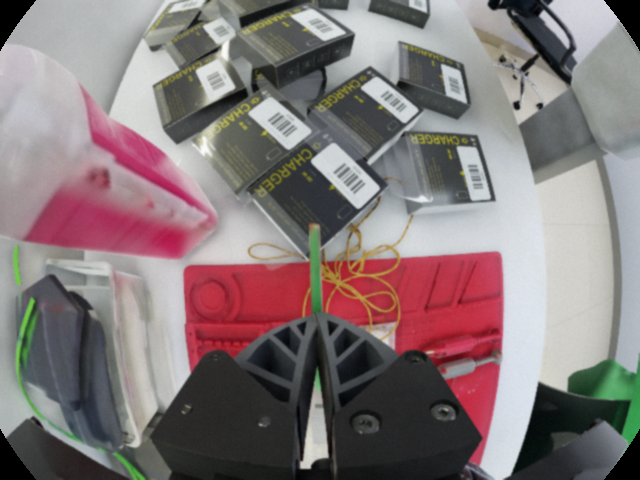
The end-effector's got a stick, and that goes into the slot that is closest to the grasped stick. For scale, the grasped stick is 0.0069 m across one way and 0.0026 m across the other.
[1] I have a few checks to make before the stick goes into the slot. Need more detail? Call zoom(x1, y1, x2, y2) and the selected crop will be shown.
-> zoom(280, 340, 380, 440)
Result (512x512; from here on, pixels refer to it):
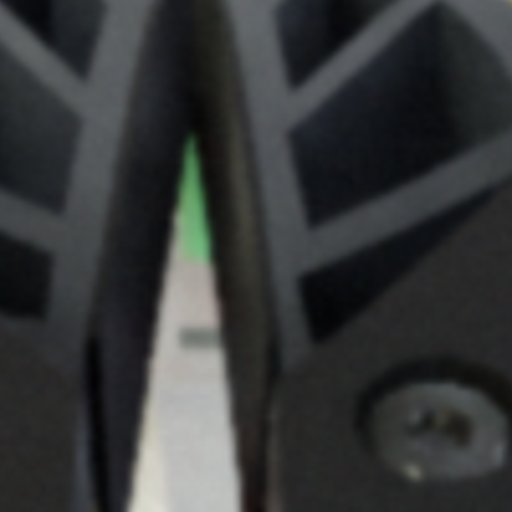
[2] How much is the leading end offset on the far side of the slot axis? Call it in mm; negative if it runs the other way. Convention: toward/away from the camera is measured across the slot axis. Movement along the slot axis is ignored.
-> 8.9
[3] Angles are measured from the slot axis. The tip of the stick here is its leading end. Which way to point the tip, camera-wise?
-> Toward the camera.
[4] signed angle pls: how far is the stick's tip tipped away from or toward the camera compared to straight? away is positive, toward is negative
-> +5°
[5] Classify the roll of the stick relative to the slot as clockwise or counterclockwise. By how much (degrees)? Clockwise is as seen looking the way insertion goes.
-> Can't tell exactly from this view: somewhere between 28 degrees clockwise and 0 degrees. A closer look or another angle would help.
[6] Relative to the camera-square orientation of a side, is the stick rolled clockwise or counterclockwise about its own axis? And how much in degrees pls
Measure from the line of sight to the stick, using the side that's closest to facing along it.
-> Hard to tell from this view: probably between 38 degrees clockwise and 10 degrees clockwise. A closer look or another angle would help.
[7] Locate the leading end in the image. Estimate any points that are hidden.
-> [205, 259]
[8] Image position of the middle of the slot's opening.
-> [208, 338]
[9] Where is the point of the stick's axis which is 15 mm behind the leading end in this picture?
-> [203, 208]
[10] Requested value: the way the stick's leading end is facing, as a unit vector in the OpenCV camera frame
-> [0.02, 0.86, 0.50]
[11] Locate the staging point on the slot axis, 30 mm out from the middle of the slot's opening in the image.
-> [204, 222]
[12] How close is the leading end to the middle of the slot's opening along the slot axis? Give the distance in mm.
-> 6.8 mm
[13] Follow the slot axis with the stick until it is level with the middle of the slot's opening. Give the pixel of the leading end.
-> [206, 284]
